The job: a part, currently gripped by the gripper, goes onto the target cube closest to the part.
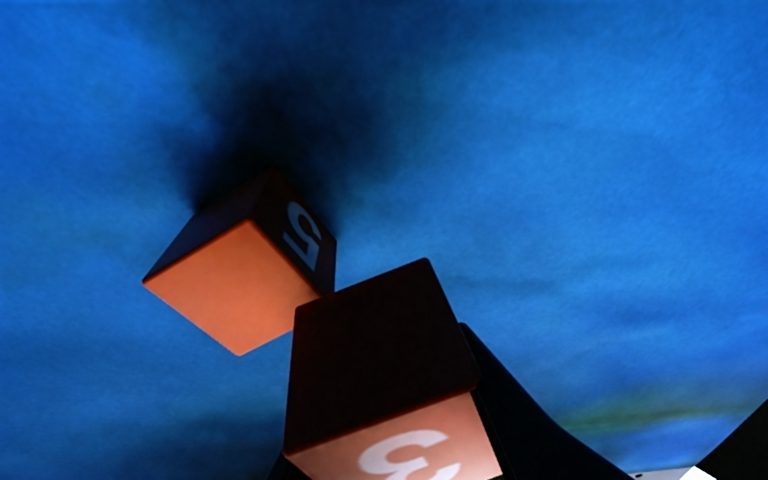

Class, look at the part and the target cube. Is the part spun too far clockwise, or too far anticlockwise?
clockwise
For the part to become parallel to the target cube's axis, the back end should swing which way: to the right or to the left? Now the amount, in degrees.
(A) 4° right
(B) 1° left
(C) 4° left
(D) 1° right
C
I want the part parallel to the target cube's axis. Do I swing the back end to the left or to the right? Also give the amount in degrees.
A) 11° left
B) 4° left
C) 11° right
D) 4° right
B
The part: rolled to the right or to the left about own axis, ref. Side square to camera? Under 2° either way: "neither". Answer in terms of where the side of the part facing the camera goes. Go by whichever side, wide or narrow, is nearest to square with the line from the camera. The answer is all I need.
left
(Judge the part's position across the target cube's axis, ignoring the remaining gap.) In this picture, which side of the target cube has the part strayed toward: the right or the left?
It has strayed toward the right.
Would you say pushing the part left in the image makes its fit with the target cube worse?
No
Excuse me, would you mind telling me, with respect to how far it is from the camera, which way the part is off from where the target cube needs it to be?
Too far from the camera
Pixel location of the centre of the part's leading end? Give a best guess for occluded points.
(383, 325)
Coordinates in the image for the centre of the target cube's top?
(242, 297)
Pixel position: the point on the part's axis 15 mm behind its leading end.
(395, 382)
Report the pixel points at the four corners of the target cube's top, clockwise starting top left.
(136, 283), (248, 216), (336, 310), (237, 359)
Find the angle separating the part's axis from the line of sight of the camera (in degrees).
47
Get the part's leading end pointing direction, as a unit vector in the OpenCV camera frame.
[-0.16, -0.53, 0.83]
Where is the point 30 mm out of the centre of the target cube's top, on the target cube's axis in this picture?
(190, 434)
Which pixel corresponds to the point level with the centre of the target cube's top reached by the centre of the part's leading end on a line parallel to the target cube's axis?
(381, 311)
